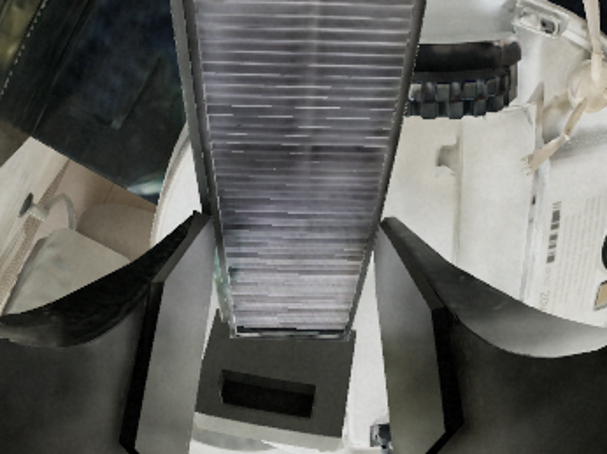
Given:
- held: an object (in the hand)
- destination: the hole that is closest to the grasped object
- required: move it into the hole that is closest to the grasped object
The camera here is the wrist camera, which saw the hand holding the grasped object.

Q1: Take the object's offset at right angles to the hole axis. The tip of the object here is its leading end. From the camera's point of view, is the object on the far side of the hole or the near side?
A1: The near side

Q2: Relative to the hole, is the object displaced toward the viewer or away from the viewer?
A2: Toward the viewer

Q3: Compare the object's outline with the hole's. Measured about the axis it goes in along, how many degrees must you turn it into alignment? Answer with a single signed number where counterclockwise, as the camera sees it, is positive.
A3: -9 degrees

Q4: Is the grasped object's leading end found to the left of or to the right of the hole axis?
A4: Right

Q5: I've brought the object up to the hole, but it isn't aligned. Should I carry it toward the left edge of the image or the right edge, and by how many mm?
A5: The left edge, 9 mm

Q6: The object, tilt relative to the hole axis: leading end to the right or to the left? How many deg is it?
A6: Left, 1°
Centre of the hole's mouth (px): (264, 393)
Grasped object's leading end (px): (284, 325)
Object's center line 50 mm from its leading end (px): (286, 251)

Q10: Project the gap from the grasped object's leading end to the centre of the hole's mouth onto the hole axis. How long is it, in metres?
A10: Hard to tell from this far: roughly 0.096 to 0.127 m. A closer look would settle it.
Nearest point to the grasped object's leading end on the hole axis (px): (257, 316)
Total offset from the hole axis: 0.010 m
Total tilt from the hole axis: 2°
